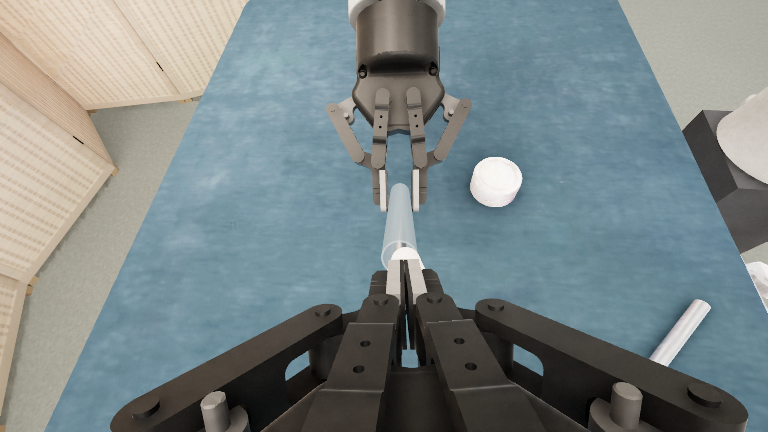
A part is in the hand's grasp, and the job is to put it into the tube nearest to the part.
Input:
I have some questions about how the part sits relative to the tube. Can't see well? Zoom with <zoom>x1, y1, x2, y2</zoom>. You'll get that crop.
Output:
<zoom>360, 200, 460, 300</zoom>
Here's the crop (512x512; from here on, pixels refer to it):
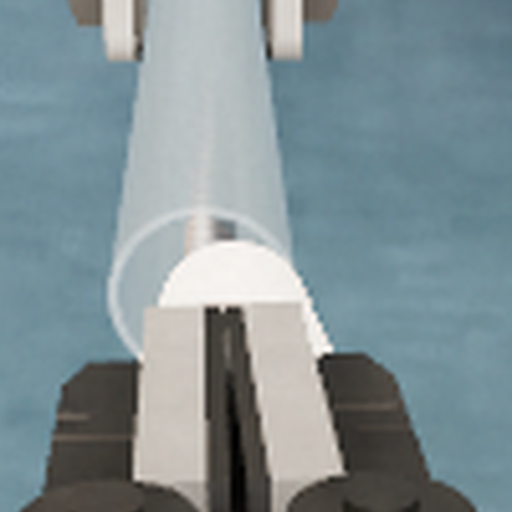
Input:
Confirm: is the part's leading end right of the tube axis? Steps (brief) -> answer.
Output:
Leading end at (233, 306), tube at (202, 297)
Gap along the axis ≈ 10.6 mm
Pushed straight in, it lands at (231, 270)
Its miss has a component of 29.5 px right
Scale that way ≈ 9.02 px/mm
Offset = 29.5 / 9.02 = 3.3 mm
Answer: Yes
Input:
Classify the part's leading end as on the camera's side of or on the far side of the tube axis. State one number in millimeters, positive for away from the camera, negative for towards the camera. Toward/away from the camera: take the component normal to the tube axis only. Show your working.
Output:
Leading end at (233, 306), tube at (202, 297)
Gap along the axis ≈ 10.6 mm
Pushed straight in, it lands at (231, 270)
Its miss has a component of 26.0 px towards the camera
Scale that way ≈ 8.45 px/mm
Offset = 26.0 / 8.45 = 3.1 mm
Answer: -3.1
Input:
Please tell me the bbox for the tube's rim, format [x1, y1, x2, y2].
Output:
[120, 218, 285, 375]
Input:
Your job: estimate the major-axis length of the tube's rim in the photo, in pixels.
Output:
167
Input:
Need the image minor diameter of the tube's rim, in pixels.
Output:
156
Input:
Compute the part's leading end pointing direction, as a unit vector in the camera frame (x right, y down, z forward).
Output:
[0.04, -0.28, 0.96]
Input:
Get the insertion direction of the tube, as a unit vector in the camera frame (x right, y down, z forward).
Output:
[0.04, -0.25, 0.97]
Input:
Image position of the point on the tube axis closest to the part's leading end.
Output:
(203, 334)
